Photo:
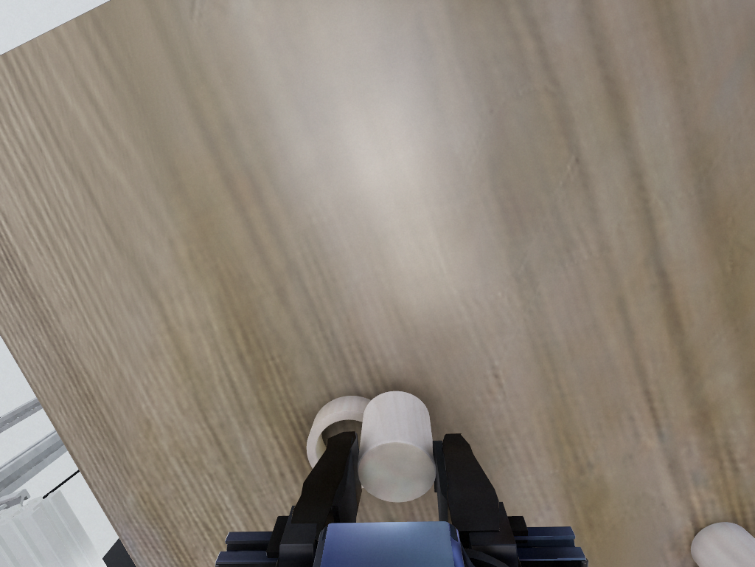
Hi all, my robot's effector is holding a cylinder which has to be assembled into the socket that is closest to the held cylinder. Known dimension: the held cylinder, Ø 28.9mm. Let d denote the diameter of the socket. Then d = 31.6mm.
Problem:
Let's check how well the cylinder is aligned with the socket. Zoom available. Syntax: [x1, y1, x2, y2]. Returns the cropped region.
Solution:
[310, 290, 550, 530]
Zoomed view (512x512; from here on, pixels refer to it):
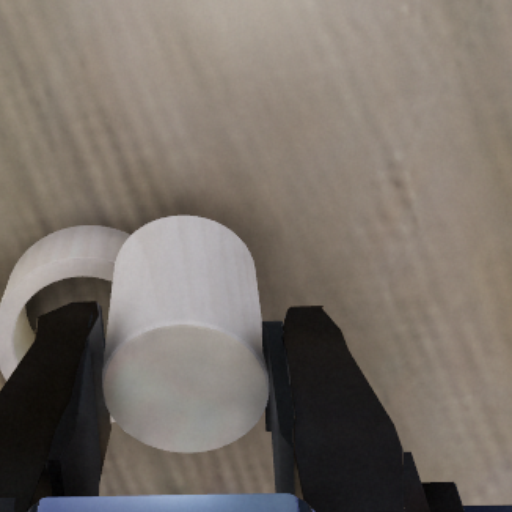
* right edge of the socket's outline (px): (159, 351)
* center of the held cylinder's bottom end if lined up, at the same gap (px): (82, 361)
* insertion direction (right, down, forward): [0.04, -0.20, 0.98]
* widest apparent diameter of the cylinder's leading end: 141 px
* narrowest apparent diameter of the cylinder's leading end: 117 px
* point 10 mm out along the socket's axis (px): (80, 374)
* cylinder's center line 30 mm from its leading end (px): (185, 390)
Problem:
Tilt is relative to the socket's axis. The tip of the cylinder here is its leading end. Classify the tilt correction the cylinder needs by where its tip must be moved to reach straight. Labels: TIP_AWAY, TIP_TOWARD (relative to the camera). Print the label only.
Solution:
TIP_AWAY
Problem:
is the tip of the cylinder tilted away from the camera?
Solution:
no
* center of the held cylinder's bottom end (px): (184, 275)
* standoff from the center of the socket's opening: 5.9 mm
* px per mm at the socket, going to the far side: 4.1
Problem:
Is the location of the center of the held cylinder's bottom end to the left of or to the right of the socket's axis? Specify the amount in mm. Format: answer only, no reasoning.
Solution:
right, 19.5 mm
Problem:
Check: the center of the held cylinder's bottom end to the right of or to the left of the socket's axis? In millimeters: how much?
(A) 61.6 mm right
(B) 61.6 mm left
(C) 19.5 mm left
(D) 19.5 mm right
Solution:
D
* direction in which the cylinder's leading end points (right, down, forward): [0.04, -0.33, 0.94]
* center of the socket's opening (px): (85, 344)
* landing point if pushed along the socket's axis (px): (184, 259)
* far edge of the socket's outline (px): (81, 409)
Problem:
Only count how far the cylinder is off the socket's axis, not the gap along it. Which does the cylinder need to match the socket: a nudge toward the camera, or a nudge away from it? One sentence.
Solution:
It needs a nudge away from the camera.
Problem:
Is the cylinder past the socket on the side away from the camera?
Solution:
No
